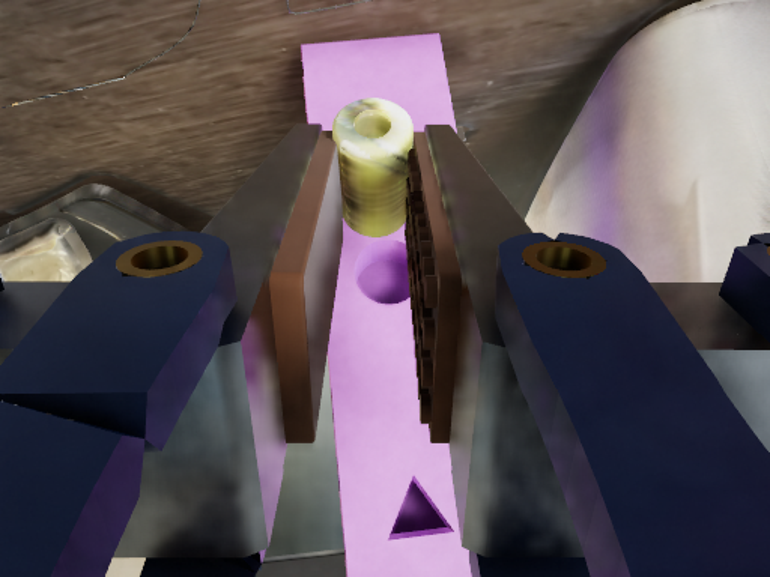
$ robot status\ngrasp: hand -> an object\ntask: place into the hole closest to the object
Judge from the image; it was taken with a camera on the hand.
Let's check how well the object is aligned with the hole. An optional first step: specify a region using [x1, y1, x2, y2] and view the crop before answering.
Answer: [220, 60, 540, 380]
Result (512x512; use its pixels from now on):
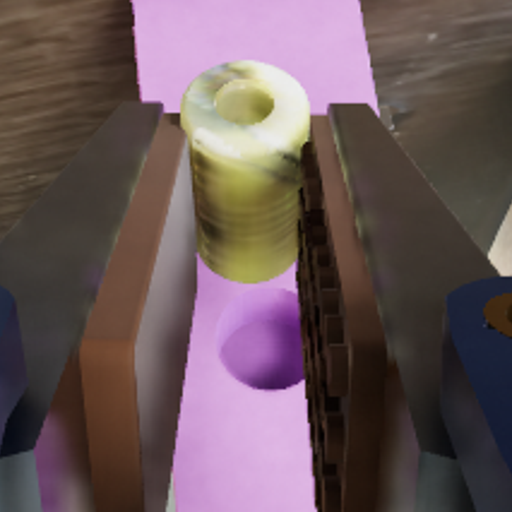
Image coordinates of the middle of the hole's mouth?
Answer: (269, 337)
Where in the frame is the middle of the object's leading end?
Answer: (249, 242)
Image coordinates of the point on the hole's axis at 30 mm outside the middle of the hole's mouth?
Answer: (274, 250)
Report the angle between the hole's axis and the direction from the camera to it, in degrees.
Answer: 20
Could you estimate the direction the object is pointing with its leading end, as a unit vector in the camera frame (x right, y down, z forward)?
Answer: [0.00, 0.49, 0.87]
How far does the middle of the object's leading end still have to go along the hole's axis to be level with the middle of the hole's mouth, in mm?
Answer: 28.9 mm
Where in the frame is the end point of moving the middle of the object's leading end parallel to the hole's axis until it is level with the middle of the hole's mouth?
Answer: (249, 327)
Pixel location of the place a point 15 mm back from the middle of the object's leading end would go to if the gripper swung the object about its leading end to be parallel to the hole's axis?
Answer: (249, 179)
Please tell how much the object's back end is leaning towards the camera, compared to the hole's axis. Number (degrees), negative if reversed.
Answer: -11
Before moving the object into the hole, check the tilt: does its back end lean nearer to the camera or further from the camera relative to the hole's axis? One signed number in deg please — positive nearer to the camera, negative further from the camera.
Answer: -11
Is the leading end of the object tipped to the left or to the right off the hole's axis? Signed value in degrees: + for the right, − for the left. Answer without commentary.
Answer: 1
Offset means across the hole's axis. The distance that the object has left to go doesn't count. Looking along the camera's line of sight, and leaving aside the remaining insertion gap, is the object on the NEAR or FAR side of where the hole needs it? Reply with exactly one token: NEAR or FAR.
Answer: FAR
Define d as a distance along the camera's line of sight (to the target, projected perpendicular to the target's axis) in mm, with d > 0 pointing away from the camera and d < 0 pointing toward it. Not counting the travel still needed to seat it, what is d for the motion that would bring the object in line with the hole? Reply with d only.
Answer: -1.5
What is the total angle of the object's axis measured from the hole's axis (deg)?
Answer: 11
